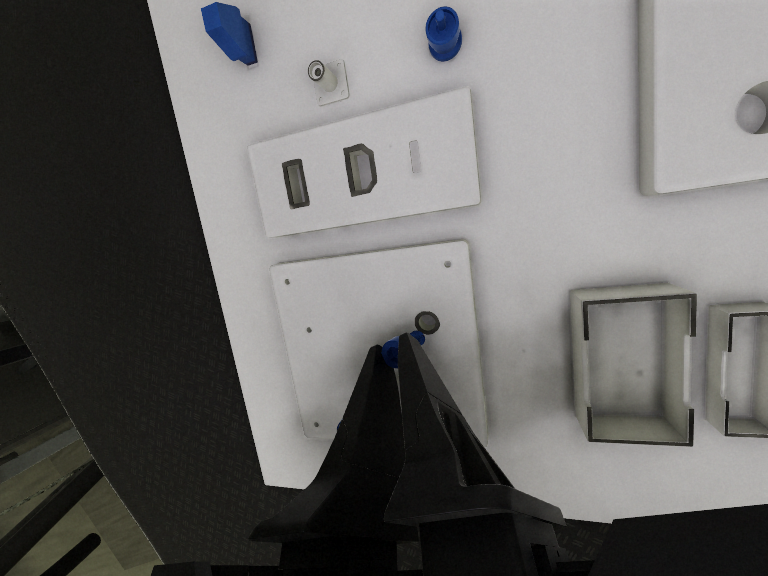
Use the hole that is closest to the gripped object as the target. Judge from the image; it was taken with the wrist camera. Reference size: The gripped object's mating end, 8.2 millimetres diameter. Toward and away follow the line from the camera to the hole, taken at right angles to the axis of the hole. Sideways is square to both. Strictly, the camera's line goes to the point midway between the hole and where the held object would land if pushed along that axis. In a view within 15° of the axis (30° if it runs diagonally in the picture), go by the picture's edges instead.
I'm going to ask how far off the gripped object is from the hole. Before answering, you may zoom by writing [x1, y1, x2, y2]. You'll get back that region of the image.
[370, 310, 470, 410]
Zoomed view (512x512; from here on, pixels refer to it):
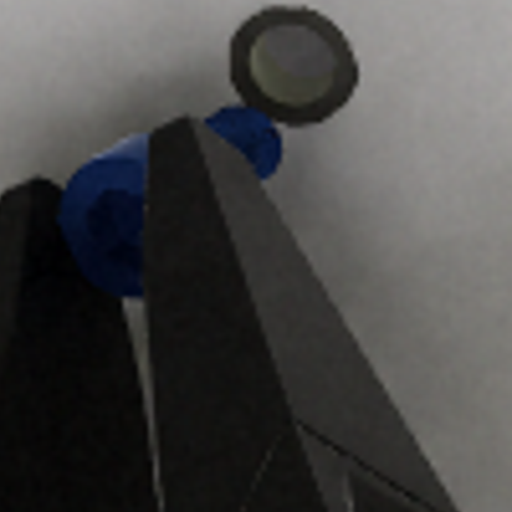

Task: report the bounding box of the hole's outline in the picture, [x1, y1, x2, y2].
[248, 24, 335, 108]

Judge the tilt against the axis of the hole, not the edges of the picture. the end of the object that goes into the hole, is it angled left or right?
right

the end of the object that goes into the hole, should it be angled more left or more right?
left

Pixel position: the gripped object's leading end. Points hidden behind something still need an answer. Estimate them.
[244, 143]

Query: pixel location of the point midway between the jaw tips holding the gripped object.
[120, 177]

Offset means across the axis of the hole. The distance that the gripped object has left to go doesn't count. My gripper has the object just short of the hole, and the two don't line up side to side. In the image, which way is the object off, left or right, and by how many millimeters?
Left, 0.8 mm

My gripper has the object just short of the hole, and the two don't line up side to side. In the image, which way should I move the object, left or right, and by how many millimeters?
Right, 0.8 mm

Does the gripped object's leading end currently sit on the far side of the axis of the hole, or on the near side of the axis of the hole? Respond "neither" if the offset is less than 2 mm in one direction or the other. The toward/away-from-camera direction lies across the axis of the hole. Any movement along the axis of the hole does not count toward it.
far side

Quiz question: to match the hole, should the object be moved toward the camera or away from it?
Toward it

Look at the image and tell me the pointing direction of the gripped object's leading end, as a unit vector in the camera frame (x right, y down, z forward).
[0.46, -0.13, 0.88]

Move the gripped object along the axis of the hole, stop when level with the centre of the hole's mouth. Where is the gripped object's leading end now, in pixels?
[248, 136]

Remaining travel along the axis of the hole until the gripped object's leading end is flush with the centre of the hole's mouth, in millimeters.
2.0 mm

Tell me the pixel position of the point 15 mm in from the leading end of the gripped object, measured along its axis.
[184, 185]

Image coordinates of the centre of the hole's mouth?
[291, 66]
